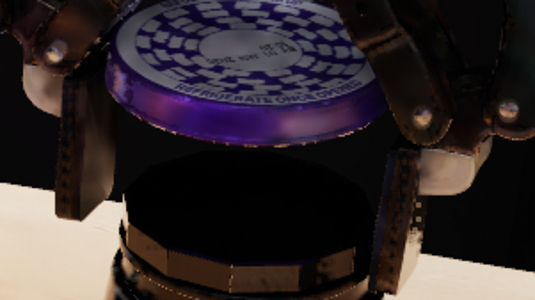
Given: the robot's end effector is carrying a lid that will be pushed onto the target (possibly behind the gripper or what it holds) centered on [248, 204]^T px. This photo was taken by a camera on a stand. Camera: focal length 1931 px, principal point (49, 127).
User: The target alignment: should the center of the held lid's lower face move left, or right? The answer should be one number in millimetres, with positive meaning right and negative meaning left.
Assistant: 1.6
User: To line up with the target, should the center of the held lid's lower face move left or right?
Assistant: right
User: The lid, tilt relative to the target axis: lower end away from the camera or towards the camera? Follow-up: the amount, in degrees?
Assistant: 1° away
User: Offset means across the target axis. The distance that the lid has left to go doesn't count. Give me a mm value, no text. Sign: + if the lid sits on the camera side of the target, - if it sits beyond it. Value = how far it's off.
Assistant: -5.7
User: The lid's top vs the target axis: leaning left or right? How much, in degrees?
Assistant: 0°
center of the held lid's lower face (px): (248, 81)
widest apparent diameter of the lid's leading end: 289 px
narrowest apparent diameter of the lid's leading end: 123 px
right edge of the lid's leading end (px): (393, 90)
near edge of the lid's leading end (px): (244, 146)
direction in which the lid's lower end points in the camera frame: [-0.01, 0.89, 0.45]
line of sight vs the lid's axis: 65°
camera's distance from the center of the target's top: 46.0 cm
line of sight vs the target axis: 62°
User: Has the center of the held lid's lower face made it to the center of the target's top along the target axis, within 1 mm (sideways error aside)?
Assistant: no
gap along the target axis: 29.4 mm
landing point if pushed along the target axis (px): (241, 193)
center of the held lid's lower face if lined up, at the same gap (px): (254, 91)
